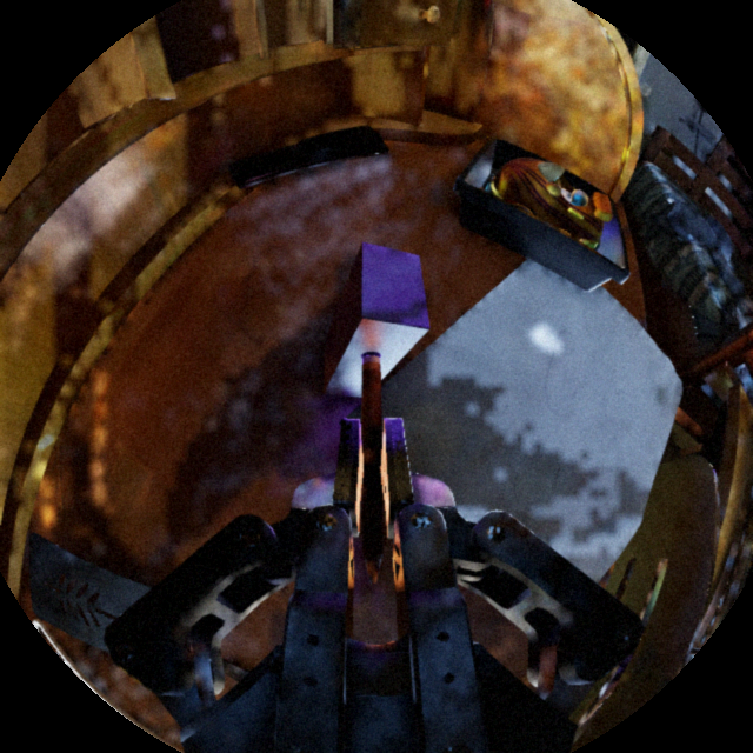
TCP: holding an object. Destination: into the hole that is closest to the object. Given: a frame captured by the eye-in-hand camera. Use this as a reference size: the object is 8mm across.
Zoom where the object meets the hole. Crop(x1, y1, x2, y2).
crop(310, 330, 430, 450)
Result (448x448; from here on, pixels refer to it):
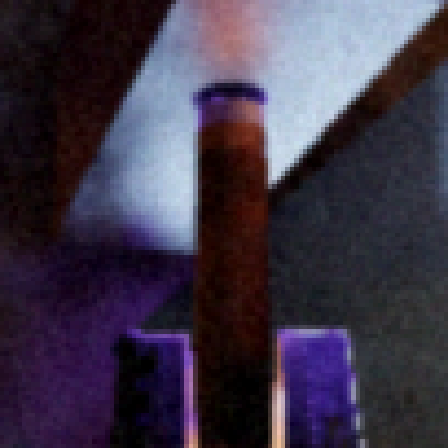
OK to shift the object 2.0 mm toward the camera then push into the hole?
Not yet. That move goes the wrong way. Swing the object's back end 3.7° toward the camera, pivoting on its leading end. Move the object 2.0 mm away from the camera. Then slide it straight in.
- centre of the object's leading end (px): (231, 109)
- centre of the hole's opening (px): (229, 99)
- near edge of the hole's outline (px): (229, 82)
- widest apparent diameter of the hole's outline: 77 px
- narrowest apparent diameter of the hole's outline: 34 px
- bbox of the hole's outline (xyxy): [191, 82, 268, 116]
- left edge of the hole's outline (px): (190, 100)
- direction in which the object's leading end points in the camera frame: [-0.01, -0.95, 0.32]
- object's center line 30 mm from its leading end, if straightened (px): (237, 372)
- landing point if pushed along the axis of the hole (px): (230, 92)
